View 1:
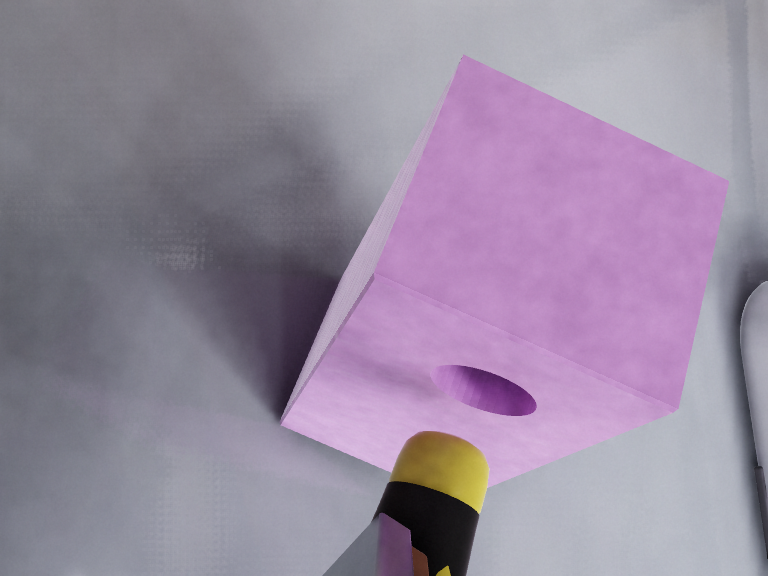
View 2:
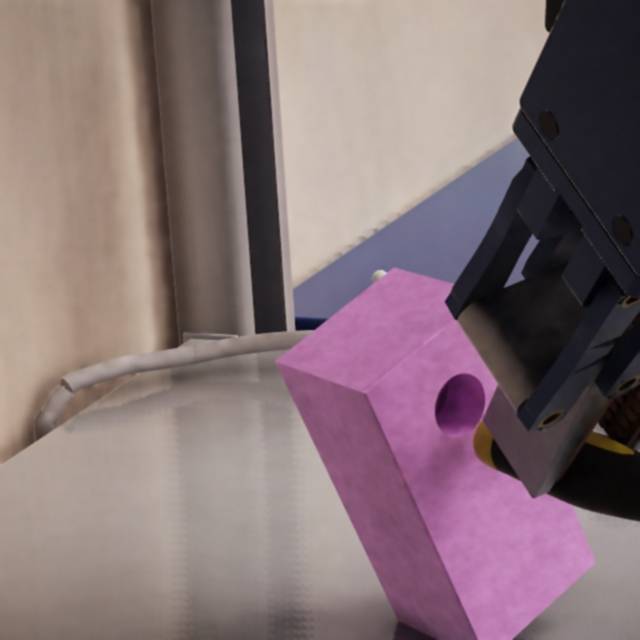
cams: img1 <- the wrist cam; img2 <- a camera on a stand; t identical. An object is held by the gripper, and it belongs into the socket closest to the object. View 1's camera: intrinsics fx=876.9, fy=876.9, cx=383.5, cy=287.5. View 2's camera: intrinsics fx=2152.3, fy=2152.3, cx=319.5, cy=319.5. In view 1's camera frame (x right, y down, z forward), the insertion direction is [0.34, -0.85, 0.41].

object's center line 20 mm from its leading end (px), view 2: (544, 455)
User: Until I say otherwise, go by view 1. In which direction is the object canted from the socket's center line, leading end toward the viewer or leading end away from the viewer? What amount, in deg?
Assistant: 0 deg
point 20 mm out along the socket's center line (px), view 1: (437, 528)
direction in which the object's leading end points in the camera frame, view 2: [-0.60, -0.18, 0.78]
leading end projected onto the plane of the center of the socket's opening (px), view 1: (464, 403)
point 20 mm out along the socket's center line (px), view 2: (516, 424)
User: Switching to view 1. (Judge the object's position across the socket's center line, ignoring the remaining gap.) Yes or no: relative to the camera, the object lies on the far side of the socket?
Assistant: Yes
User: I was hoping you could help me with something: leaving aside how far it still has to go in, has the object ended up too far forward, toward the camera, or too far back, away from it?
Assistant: back
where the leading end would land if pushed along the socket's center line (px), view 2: (470, 430)
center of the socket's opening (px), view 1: (482, 391)
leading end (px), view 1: (452, 439)
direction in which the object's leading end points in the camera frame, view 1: [0.33, -0.85, 0.41]
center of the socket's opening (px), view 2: (460, 405)
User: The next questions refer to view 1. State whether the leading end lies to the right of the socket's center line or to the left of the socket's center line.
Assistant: left
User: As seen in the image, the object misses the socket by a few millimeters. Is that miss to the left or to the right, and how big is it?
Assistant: To the left, 1.9 mm
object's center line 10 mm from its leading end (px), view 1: (431, 505)
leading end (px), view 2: (486, 436)
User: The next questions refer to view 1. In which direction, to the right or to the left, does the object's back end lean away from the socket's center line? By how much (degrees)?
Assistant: 1 deg right
